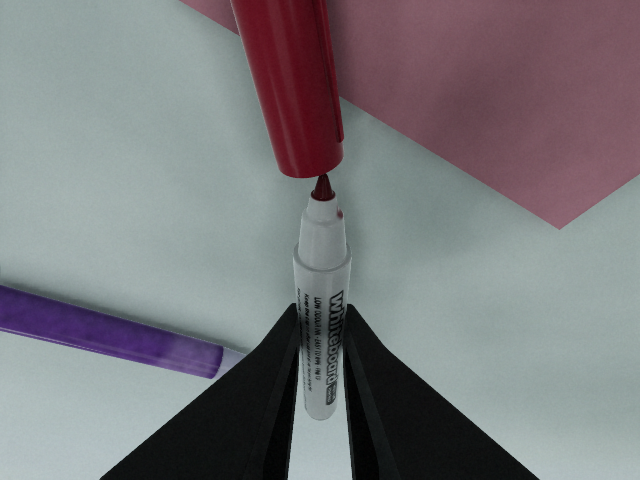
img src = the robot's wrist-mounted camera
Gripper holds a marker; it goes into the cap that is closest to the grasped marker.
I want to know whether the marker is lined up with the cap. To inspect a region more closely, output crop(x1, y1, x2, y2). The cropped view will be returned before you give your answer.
crop(250, 130, 410, 290)
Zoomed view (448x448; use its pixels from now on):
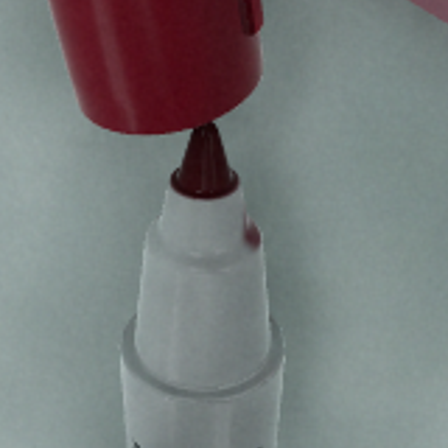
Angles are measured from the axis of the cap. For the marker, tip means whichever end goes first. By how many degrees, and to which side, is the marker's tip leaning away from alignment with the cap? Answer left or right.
11 degrees, right
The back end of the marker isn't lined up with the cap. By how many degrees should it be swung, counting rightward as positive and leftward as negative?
+11°
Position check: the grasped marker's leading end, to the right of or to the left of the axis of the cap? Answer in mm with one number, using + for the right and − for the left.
2.2
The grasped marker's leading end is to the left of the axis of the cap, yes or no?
No
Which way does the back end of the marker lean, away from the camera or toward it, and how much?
Toward the camera, 3 degrees.
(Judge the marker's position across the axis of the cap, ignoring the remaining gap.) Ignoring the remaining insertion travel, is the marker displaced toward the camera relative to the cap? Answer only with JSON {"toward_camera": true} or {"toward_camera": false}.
{"toward_camera": true}
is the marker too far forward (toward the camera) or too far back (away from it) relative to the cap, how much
too far forward, 3.3 mm
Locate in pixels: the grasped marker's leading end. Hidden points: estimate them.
[205, 115]
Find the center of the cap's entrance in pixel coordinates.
[170, 80]
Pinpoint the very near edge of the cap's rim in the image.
[178, 127]
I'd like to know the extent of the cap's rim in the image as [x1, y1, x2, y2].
[88, 36, 252, 130]
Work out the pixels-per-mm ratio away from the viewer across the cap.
6.4
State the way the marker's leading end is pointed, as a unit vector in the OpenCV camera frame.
[0.01, -0.75, -0.66]
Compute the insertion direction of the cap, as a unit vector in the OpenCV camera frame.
[-0.17, -0.69, -0.70]
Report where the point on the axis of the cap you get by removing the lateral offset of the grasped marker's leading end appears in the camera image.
[174, 99]
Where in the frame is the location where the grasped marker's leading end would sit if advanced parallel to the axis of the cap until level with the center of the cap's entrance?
[201, 95]
